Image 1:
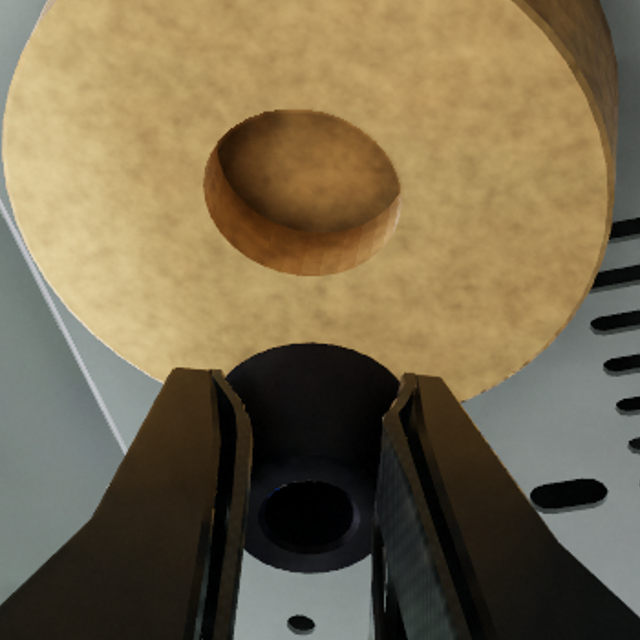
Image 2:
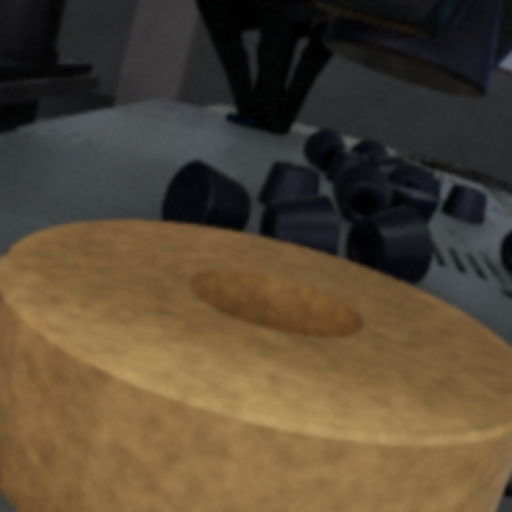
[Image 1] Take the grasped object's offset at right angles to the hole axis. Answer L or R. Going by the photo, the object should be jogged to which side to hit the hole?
L
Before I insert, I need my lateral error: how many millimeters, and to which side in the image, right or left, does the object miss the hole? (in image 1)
5.6 mm, right
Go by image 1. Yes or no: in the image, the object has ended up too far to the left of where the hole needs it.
No
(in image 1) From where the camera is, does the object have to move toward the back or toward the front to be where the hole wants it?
front
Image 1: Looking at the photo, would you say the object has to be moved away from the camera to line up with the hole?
No
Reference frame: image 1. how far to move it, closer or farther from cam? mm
closer, 4.1 mm
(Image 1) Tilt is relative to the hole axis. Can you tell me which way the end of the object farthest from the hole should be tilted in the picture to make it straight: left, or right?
Left
